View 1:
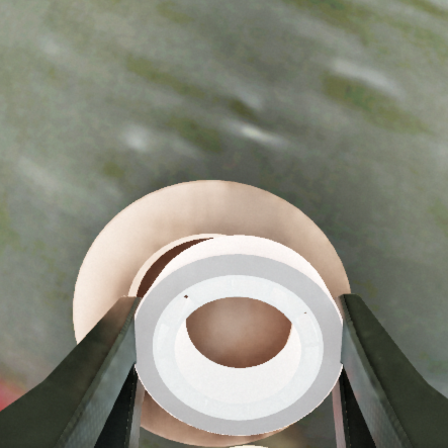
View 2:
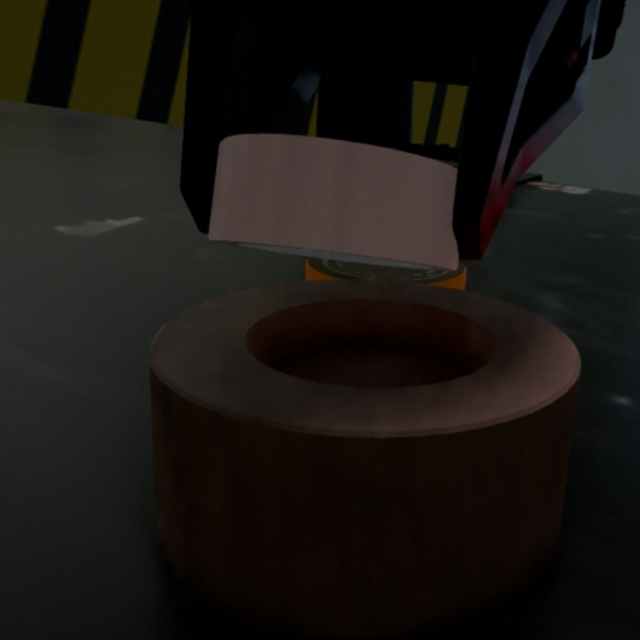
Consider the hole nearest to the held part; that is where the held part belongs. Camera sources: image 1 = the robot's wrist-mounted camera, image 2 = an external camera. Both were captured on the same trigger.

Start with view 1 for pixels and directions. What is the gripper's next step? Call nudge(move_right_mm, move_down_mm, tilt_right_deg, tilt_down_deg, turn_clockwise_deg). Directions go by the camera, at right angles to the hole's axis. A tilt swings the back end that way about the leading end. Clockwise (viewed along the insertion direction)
nudge(-7.7, -0.7, 1, -18, 0)
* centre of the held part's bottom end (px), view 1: [239, 322]
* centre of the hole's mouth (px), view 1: [210, 315]
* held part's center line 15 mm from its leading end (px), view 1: [237, 348]
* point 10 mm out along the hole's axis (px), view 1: [207, 318]
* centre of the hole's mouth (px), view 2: [374, 337]
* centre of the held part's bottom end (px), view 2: [336, 256]
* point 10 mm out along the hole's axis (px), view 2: [376, 285]
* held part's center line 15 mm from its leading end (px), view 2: [346, 174]
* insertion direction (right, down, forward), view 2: [-0.08, 0.95, 0.29]
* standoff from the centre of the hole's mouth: 14.4 mm
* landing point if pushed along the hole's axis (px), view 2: [334, 331]
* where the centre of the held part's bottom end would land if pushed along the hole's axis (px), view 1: [239, 318]
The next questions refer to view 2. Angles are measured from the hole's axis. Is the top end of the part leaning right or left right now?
Right
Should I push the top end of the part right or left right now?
Left
